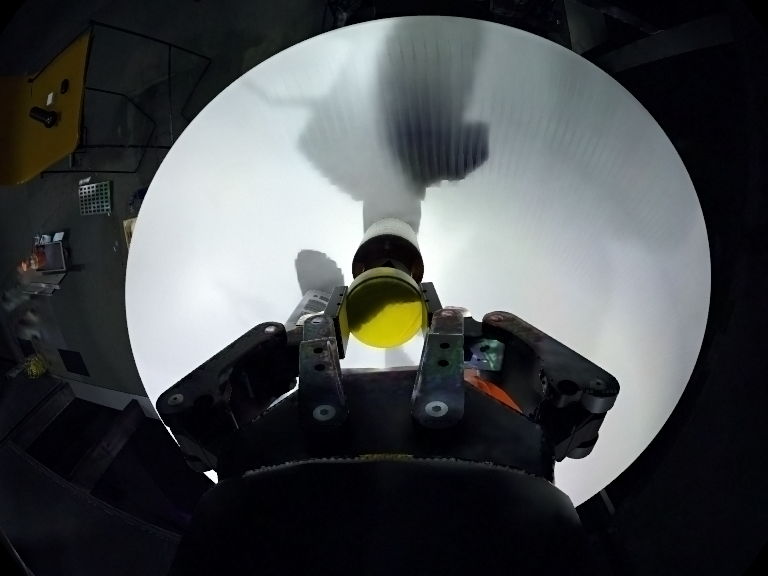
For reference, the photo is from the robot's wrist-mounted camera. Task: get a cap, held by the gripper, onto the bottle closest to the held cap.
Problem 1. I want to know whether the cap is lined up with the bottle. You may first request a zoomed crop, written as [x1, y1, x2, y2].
[320, 210, 460, 350]
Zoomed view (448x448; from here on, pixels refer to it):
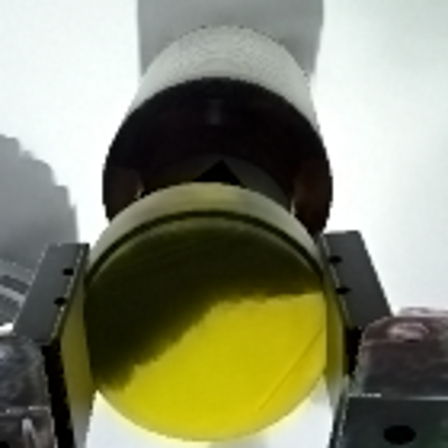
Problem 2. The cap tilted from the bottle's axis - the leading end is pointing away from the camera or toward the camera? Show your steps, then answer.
Leading end at [204, 294]
10 mm back along its center line: [205, 326]
If it were straight, that would be at [201, 320]
The difference has a component of 5.8 px away from the camera
At about 5.86 px/mm, that's 5.8 / 5.86 = 1.0 mm
Its rear end leans asin(1.0 / 10) = 6° that way, so its leading end points toward the camera
Final answer: toward
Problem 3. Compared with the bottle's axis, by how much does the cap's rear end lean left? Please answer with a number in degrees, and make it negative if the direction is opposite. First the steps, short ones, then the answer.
Leading end at [204, 294]
10 mm back along its center line: [205, 326]
If it were straight, that would be at [201, 320]
The difference has a component of 4.4 px right
At about 6.5 px/mm, that's 4.4 / 6.5 = 0.7 mm
Its rear end leans asin(0.7 / 10) = 4° that way, so its leading end points left
Final answer: -4
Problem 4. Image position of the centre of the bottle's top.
[212, 233]
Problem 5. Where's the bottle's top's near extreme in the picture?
[220, 153]
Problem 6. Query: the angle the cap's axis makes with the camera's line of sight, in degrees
30°
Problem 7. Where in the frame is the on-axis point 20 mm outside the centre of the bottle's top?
[208, 274]
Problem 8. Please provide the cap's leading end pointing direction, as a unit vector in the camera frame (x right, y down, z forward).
[-0.02, -0.46, 0.89]
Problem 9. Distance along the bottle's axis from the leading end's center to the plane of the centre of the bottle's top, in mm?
28.6 mm
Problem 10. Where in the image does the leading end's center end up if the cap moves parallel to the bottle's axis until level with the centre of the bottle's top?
[210, 233]
